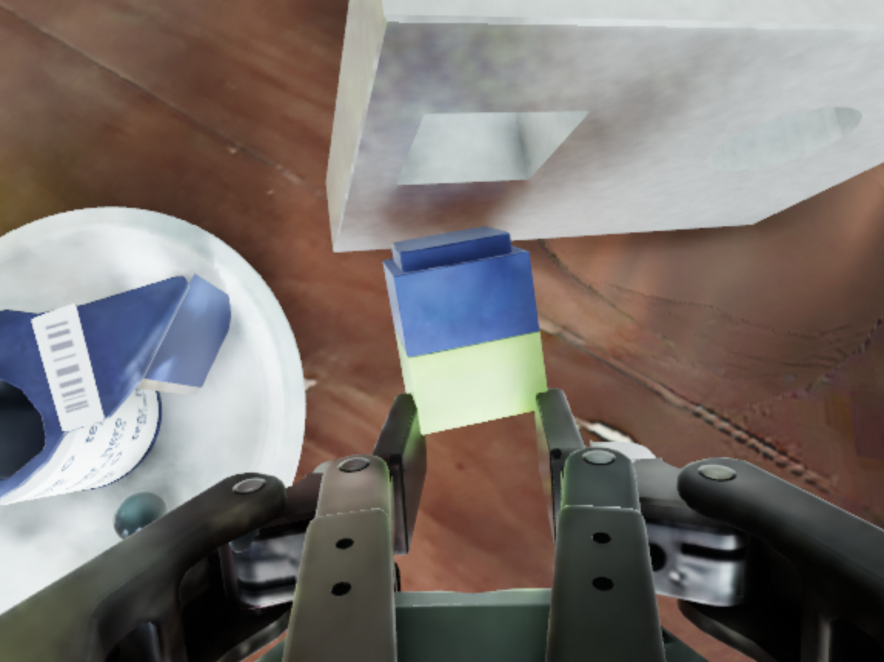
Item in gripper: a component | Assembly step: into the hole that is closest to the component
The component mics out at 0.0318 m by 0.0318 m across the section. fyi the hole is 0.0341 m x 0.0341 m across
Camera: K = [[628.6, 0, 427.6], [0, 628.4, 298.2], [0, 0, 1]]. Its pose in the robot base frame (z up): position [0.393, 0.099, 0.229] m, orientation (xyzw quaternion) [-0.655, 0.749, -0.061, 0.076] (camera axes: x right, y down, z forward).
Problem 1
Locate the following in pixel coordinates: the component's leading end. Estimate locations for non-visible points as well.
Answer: (447, 238)

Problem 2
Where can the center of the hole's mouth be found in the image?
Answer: (484, 151)

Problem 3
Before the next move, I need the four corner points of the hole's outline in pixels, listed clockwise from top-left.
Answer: (424, 113), (590, 111), (529, 179), (395, 185)

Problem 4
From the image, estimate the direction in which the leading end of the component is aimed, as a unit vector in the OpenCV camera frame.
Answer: [-0.16, -0.97, -0.20]

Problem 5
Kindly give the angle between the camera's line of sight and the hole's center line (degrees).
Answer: 67

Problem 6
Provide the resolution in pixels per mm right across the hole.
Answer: 4.6

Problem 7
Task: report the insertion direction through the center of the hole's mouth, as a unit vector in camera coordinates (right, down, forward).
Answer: [-0.13, -0.97, 0.19]

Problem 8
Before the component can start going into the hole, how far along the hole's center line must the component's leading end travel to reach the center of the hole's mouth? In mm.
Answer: 12 mm

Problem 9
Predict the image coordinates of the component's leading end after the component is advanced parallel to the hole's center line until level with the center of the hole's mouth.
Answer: (440, 192)

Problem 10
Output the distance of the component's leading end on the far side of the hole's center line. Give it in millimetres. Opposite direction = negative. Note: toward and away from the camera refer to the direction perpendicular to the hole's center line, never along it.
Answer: 21

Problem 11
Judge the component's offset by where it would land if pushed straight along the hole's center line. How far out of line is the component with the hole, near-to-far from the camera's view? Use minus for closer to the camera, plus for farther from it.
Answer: +21 mm

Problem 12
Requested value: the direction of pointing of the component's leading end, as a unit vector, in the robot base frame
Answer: [0.92, 0.03, 0.38]

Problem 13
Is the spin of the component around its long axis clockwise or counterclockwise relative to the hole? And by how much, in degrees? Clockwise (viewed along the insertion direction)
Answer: 7° counterclockwise

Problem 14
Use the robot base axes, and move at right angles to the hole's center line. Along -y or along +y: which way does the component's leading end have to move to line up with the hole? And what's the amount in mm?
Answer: 10 mm -y

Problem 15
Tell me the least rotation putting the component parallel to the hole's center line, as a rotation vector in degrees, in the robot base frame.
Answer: [0, 23, -2]

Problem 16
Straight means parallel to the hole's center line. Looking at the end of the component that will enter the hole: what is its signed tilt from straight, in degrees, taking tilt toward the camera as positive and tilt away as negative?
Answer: 23°

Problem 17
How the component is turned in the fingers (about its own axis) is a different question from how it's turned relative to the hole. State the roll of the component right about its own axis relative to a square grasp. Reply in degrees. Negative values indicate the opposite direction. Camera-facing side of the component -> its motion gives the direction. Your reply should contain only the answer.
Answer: 14

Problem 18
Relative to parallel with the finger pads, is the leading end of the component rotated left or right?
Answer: left

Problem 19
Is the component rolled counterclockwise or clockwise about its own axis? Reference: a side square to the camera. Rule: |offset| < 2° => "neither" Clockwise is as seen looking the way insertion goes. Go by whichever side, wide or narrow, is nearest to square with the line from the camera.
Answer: clockwise

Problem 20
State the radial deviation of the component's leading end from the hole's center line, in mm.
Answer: 24

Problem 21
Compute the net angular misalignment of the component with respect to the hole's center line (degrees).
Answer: 23
